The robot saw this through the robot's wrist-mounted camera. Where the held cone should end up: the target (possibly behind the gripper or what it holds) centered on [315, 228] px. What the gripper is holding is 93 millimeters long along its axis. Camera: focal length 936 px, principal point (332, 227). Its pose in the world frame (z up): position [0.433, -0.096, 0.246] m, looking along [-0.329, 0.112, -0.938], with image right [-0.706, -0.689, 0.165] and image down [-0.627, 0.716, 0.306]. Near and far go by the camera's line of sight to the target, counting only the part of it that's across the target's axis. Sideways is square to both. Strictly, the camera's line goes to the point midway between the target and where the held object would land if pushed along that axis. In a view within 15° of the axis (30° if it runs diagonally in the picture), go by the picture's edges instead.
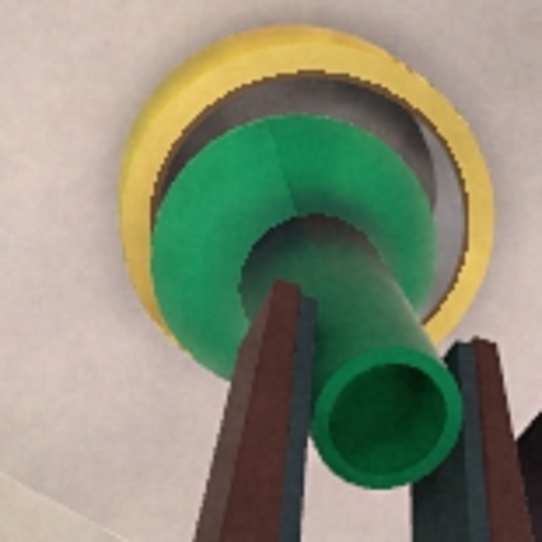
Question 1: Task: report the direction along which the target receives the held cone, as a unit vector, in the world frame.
[0.00, 0.00, -1.00]
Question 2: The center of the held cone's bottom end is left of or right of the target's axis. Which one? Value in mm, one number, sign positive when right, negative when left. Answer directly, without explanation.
-7.3
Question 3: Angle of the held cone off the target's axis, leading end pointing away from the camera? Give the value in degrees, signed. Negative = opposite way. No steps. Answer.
3
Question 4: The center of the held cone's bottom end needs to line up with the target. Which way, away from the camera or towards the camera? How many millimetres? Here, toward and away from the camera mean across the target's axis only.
towards, 1.2 mm
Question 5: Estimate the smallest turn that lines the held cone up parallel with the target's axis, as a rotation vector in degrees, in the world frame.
[-3, -2, 0]
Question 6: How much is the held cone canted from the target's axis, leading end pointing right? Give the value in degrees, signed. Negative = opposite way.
-2
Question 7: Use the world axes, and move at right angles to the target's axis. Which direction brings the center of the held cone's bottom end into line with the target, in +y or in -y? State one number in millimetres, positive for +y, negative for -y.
-7.1
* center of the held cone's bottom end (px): (295, 256)
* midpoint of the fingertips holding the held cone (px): (365, 359)
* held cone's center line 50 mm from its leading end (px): (334, 328)
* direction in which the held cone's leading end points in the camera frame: [-0.18, -0.25, 0.95]
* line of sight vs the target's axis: 20°
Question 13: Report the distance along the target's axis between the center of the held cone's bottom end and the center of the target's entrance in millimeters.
Hard to tell at this size: roughly 0 to 23 mm. A closer look would help.
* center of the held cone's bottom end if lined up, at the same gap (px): (321, 240)
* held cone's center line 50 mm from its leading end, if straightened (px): (329, 343)
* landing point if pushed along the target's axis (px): (290, 243)
